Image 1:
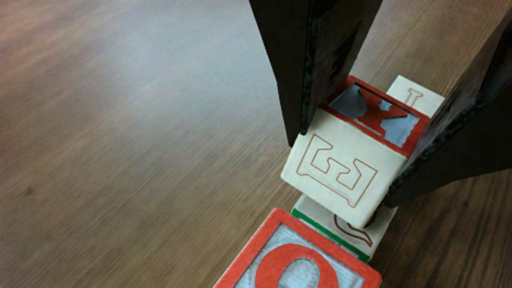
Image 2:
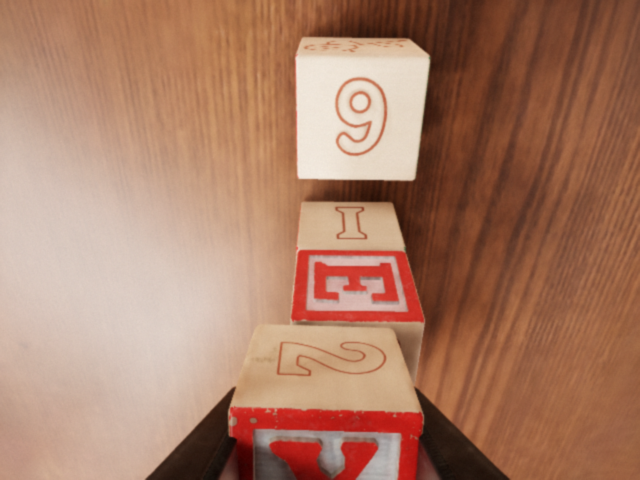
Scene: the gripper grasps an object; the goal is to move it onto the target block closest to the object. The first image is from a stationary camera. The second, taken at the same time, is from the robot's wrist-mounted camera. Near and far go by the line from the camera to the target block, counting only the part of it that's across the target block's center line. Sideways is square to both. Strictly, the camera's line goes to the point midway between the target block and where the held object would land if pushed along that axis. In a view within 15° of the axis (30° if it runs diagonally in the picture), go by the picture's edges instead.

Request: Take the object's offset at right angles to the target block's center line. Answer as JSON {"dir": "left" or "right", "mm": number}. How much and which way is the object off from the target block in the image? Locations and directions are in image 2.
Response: {"dir": "left", "mm": 7.4}
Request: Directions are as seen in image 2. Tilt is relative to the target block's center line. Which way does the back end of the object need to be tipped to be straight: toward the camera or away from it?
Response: The back end needs to be tipped away from the camera.
